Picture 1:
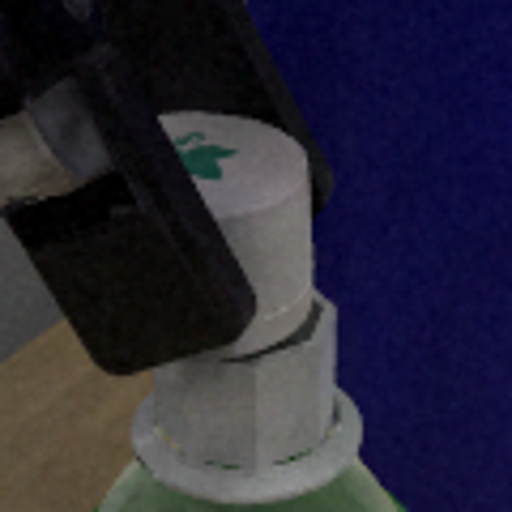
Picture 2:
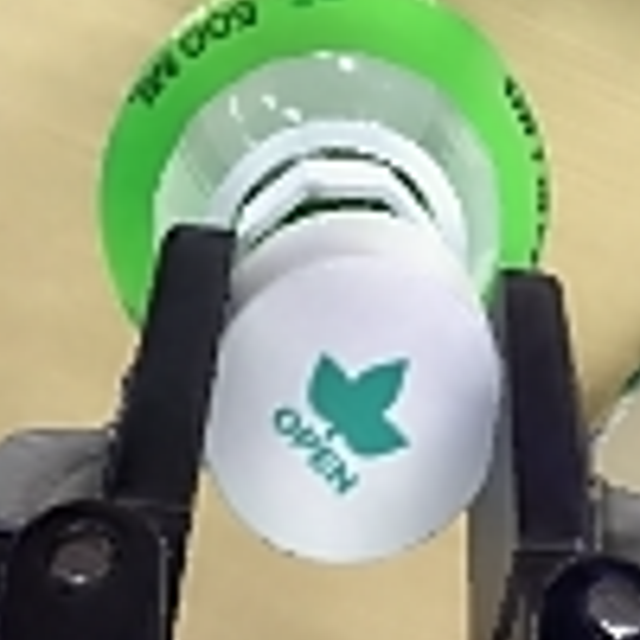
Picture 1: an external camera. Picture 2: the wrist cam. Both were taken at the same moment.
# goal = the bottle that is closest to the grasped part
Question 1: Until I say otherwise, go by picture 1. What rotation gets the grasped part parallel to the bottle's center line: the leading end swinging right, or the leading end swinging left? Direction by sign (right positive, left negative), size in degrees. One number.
0

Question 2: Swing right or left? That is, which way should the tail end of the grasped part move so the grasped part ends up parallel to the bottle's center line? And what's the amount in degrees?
0°
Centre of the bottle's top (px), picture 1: (243, 314)
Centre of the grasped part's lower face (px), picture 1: (199, 300)
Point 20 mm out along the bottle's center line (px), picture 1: (239, 180)
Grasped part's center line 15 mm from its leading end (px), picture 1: (194, 200)
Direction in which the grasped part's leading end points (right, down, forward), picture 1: [-0.02, 0.82, 0.57]
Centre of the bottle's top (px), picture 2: (338, 290)
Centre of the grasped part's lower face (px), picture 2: (348, 347)
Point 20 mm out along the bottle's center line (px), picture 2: (343, 340)
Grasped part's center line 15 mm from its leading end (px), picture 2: (352, 390)
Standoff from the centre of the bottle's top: 2.2 mm
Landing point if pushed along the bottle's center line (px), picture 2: (348, 341)
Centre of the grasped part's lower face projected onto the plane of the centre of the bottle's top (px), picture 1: (200, 315)
